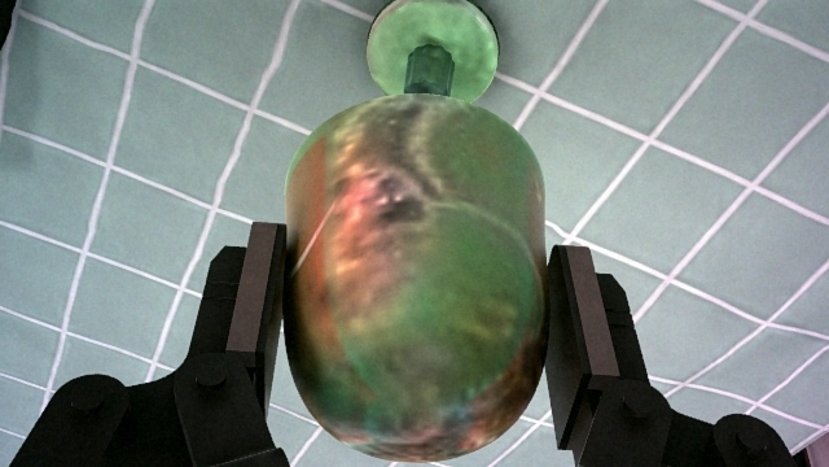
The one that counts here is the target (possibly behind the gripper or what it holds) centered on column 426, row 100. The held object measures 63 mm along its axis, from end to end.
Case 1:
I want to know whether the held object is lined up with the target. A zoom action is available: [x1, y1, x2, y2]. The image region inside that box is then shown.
[230, 0, 640, 410]
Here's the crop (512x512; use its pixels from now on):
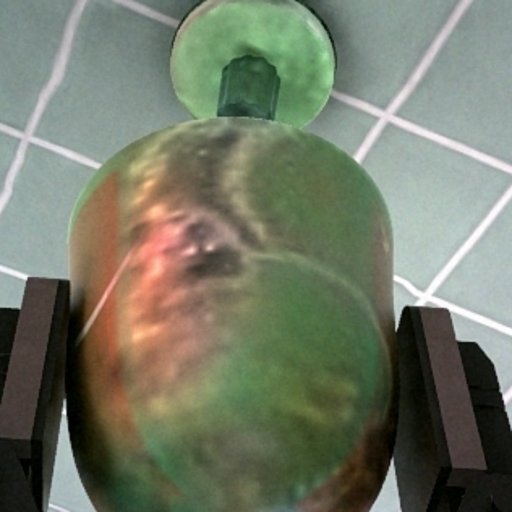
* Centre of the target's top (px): (244, 126)
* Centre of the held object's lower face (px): (230, 247)
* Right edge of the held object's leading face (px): (389, 260)
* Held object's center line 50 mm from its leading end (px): (232, 459)
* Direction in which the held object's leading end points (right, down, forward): [0.00, -0.68, 0.73]
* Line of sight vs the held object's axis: 41 deg
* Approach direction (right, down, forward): [0.09, -0.66, 0.75]
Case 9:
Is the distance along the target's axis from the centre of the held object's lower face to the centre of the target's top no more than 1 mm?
No
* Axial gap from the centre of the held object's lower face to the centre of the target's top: 46.6 mm
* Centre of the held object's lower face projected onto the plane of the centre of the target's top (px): (248, 112)
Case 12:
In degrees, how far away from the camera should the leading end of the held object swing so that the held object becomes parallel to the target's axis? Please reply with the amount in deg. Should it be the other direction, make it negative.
1
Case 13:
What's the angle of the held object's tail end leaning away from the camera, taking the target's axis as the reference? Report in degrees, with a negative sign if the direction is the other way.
1
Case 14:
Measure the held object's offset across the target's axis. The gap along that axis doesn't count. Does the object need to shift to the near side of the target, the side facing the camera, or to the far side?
far
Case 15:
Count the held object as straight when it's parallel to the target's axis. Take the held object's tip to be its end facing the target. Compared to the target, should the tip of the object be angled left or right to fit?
Right.
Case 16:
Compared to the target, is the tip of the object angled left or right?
Left.
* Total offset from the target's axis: 3.6 mm
